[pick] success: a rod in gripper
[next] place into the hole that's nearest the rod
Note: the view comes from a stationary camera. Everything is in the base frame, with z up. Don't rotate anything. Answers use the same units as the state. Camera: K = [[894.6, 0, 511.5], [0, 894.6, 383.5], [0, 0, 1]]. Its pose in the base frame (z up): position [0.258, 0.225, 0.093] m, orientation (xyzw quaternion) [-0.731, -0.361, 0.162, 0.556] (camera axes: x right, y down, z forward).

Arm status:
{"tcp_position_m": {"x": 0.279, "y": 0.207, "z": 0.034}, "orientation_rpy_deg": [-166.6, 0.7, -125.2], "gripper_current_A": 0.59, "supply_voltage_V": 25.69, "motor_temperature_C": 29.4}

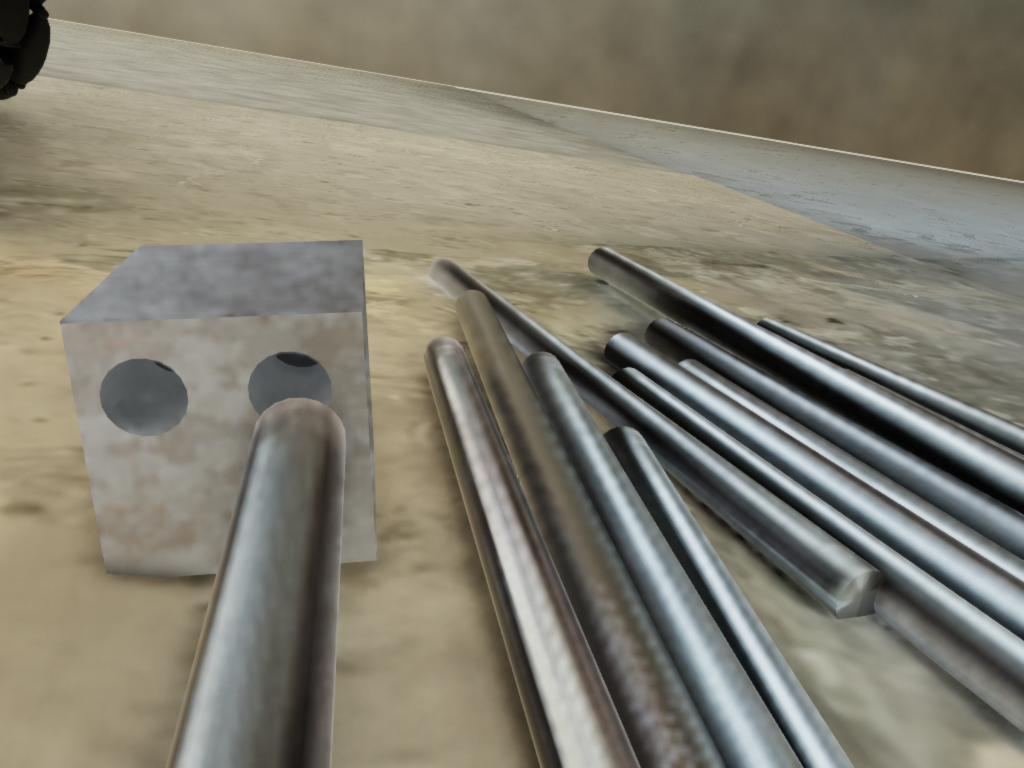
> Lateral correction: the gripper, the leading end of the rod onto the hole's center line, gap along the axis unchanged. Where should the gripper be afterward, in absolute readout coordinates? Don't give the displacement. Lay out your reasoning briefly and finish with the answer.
Now at {"x": 0.279, "y": 0.207, "z": 0.034}
Move by {"x": -0.002, "y": -0.002, "z": -0.003}
x: 0.279 - 0.002 = 0.277
y: 0.207 - 0.002 = 0.205
z: 0.034 - 0.003 = 0.031
Answer: {"x": 0.277, "y": 0.205, "z": 0.031}
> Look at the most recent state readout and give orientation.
[-166.6, 0.7, -125.2]
